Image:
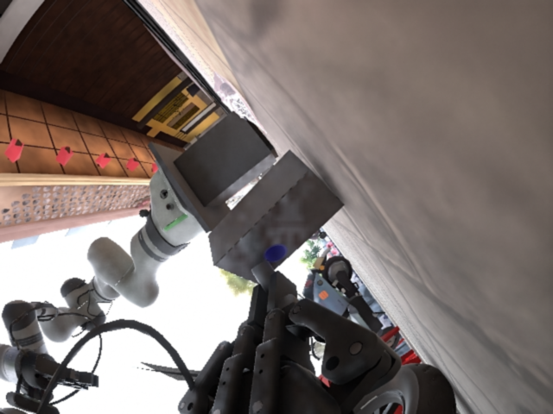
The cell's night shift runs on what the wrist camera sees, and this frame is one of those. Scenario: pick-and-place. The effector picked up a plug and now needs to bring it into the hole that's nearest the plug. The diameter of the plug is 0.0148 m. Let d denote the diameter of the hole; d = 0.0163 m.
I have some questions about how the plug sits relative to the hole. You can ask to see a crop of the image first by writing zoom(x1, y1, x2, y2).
zoom(200, 200, 300, 300)
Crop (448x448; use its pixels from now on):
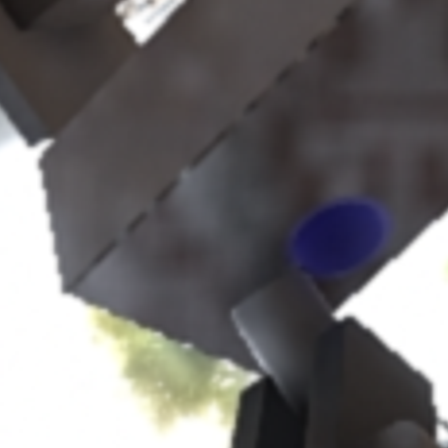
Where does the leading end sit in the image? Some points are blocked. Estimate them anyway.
[264, 284]
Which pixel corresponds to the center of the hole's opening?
[339, 239]
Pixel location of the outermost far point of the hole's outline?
[350, 268]
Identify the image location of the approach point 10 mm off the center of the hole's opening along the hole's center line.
[358, 280]
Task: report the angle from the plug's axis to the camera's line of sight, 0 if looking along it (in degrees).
82.3 degrees
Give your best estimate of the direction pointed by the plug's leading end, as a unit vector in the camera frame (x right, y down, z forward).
[-0.54, -0.79, 0.28]
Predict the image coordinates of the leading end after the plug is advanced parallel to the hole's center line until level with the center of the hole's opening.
[259, 272]
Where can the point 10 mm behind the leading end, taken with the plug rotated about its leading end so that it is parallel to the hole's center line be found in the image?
[281, 328]
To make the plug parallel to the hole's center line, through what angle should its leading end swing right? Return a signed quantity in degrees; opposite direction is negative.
9.3
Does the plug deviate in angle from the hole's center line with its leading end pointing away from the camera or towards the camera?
Towards
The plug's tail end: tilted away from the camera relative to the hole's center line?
Yes
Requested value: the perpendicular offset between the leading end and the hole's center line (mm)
15 mm
